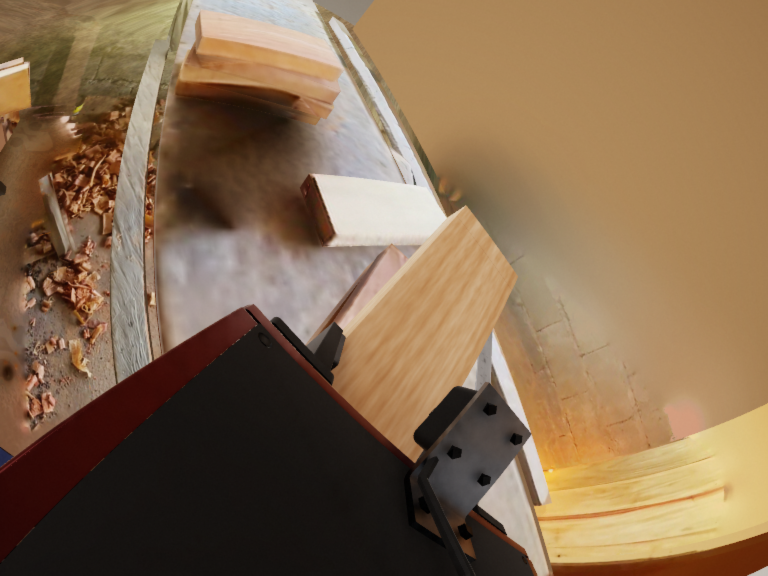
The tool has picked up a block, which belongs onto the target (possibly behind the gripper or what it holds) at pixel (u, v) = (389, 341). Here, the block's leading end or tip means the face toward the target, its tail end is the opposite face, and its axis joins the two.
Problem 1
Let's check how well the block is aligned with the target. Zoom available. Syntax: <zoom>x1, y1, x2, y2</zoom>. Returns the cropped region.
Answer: <zoom>170, 130, 610, 570</zoom>
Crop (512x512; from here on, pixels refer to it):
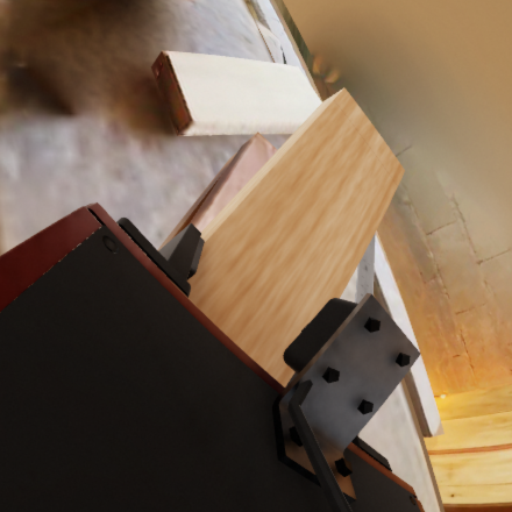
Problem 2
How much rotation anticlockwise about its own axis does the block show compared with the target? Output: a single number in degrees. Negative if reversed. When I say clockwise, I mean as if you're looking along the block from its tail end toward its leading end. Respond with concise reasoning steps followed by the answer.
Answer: Across its leading end, its midline runs from (246, 183) to (326, 277)
Matched to the target, that would run from (241, 189) to (329, 271)
So it's rolled about 8° clockwise
So: -8
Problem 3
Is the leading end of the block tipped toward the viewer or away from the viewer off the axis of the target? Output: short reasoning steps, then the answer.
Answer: If it were straight, the block would be seen about 47° from end-on
It's seen about 40° from end-on
Its tail end leans 47 - 40 = 7° toward the viewer, so its leading end points away from the viewer
So: Away
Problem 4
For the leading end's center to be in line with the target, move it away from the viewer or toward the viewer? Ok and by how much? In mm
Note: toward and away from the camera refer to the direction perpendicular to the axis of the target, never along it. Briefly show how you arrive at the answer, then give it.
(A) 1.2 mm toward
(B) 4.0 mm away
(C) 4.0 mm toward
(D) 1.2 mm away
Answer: Leading end at (288, 233), target at (255, 245)
Gap along the axis ≈ 33.5 mm
Pushed straight on, it lands at (253, 251)
Its miss has a component of 4.8 px toward the viewer
Scale that way ≈ 1.19 px/mm
Offset = 4.8 / 1.19 = 4.0 mm
So: B
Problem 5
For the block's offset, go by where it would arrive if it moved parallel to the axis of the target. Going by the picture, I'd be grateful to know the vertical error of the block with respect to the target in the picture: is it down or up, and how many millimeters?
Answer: Down, 2.7 mm
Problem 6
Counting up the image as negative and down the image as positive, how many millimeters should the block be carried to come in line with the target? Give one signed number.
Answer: -2.7 mm
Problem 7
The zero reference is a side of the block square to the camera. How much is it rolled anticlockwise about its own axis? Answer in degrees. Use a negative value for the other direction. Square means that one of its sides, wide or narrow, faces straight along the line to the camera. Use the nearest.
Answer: 29
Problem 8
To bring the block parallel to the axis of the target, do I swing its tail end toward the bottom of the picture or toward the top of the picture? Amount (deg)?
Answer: Up, 7 degrees
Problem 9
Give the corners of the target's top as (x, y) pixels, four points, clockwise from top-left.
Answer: (257, 131), (328, 197), (252, 398), (134, 321)
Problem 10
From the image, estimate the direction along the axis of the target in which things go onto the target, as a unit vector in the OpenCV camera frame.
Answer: [-0.58, 0.43, 0.69]
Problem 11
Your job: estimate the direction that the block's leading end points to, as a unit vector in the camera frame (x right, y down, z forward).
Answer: [-0.54, 0.29, 0.79]
